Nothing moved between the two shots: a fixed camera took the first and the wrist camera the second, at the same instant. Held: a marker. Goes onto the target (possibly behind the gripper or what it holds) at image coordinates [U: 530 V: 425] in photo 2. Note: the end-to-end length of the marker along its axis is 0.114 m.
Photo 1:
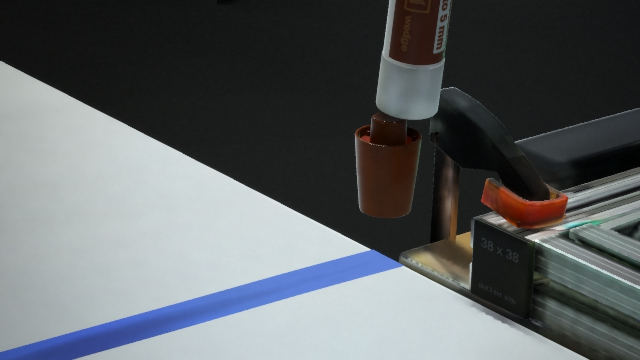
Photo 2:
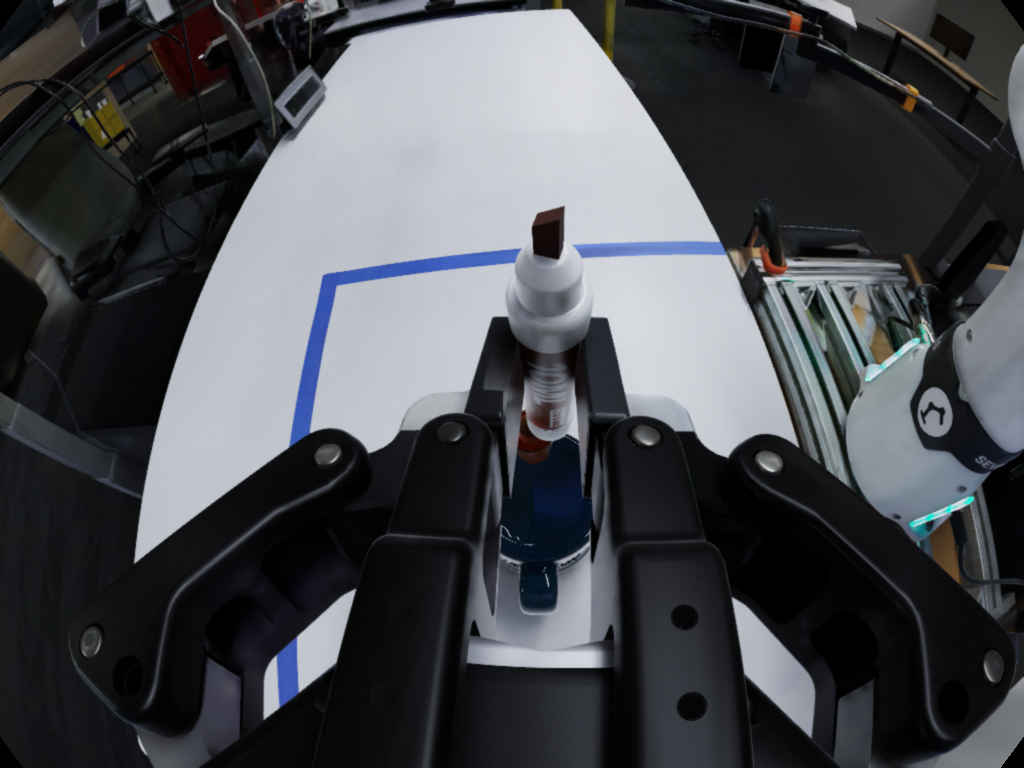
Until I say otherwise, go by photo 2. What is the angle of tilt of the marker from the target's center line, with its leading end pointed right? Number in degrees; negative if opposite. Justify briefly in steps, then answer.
Leading end at (549, 419)
50 mm back along its center line: (549, 371)
If it were straight, that would be at (549, 351)
The difference has a component of 1.0 px left
At about 3.52 px/mm, that's 1.0 / 3.52 = 0.3 mm
Its upper end leans asin(0.3 / 50) = 0° that way
Answer: 0

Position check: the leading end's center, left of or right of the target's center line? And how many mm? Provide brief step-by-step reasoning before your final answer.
Leading end at (549, 419), target at (530, 425)
Gap along the axis ≈ 1.1 mm
Pushed straight on, it lands at (549, 420)
Its miss has a component of 19.2 px right
Scale that way ≈ 2.55 px/mm
Offset = 19.2 / 2.55 = 7.5 mm
Answer: Right, 7.5 mm

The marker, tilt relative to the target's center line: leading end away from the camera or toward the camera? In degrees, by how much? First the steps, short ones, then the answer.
If it were straight, the marker would be seen about 23° from end-on
It's seen about 16° from end-on
Its upper end leans 23 - 16 = 7° toward the camera, so its leading end points away from the camera
Answer: Away, 7 degrees

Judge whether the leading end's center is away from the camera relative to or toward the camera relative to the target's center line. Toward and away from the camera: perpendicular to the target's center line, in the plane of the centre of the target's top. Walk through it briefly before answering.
Photo 2: leading end at (549, 419), target at (530, 425)
Photo 1: leading end at (406, 106), target at (389, 116)
Let g be the gap along the axis, d the offset away from photo 2's camera, and s the offset to the right in photo 2
s ≈ 7.5 mm
In photo 2 it looks 1.5 mm out along the axis: 0.37 g + 0.93 d - 0.06 s = 1.5
In photo 1 it looks 3.1 mm out along the axis: 0.94 g + 0.26 d + 0.21 s = 3.1
Solving: g = 1.2 mm, d = 1.6 mm
Answer: Away
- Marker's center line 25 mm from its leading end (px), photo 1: (417, 25)
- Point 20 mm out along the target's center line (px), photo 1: (392, 48)
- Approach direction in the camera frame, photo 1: [-0.03, 0.93, 0.36]
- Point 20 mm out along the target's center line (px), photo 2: (528, 403)
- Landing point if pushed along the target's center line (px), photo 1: (406, 110)

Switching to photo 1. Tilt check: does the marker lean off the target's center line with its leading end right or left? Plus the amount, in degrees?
Left, 4 degrees
